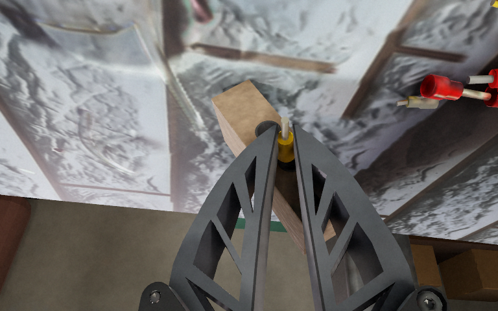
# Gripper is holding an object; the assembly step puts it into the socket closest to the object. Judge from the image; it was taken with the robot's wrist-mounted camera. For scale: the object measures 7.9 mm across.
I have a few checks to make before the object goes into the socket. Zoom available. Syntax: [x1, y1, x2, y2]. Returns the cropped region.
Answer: [240, 90, 340, 190]
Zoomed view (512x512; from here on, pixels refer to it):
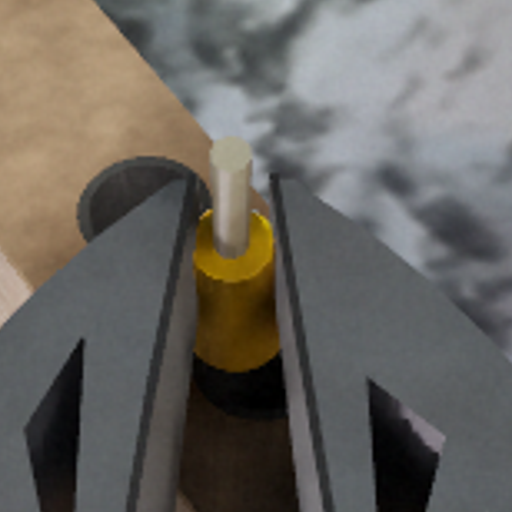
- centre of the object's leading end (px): (236, 325)
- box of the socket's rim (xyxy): [202, 306, 323, 409]
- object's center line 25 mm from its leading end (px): (226, 170)
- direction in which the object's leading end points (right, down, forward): [0.12, 0.39, 0.91]
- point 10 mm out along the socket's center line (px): (259, 285)
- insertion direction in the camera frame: [0.12, 0.53, 0.84]
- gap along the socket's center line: 2.3 mm
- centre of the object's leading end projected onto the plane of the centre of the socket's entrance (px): (237, 341)
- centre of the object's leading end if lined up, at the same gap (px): (262, 341)
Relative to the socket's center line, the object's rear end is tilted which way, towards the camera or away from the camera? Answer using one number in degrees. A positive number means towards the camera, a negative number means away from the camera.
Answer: 9
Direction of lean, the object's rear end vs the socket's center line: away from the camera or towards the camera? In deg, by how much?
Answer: towards, 9 degrees
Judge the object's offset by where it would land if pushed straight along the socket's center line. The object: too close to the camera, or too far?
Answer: Too far
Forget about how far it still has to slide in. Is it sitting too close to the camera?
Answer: No
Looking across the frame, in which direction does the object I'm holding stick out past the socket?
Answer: To the left.
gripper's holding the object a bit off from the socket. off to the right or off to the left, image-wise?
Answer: to the left
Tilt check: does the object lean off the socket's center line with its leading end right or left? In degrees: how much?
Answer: 0 degrees
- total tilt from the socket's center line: 9 degrees
